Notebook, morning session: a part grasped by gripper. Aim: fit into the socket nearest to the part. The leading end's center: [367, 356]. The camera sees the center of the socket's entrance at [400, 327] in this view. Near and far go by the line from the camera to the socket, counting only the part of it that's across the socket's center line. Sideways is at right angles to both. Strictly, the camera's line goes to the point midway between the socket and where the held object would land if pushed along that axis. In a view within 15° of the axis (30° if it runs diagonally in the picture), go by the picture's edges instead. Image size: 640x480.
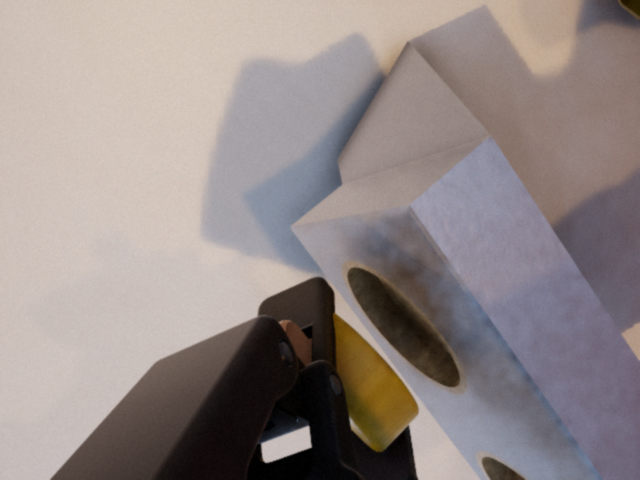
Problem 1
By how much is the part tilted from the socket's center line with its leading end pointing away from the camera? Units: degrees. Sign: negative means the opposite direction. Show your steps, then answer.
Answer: If it were straight, the part would be seen about 79° from end-on
It's seen about 81° from end-on
Its tail end leans 81 - 79 = 2° away from the camera, so its leading end points towards the camera
Final answer: -2
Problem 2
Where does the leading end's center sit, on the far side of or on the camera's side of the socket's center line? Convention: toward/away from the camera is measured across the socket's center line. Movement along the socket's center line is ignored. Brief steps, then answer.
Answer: Leading end at [367, 356], socket at [400, 327]
Gap along the axis ≈ 10.9 mm
Pushed straight in, it lands at [394, 330]
Its miss has a component of 6.7 px away from the camera
Scale that way ≈ 0.93 px/mm
Offset = 6.7 / 0.93 = 7.2 mm
Final answer: far side
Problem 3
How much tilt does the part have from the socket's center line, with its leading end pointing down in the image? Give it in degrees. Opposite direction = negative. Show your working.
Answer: Leading end at [367, 356]
10 mm back along its center line: [341, 380]
If it were straight, that would be at [341, 380]
The difference has a component of 0.7 px down in the image
At about 3.65 px/mm, that's 0.7 / 3.65 = 0.2 mm
Its tail end leans asin(0.2 / 10) = 1° that way, so its leading end points up in the image
Final answer: -1
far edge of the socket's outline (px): [386, 340]
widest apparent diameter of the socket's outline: 159 px
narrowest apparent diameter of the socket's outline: 42 px
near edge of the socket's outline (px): [417, 311]
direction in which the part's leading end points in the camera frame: [0.73, -0.64, 0.23]
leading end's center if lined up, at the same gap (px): [372, 353]
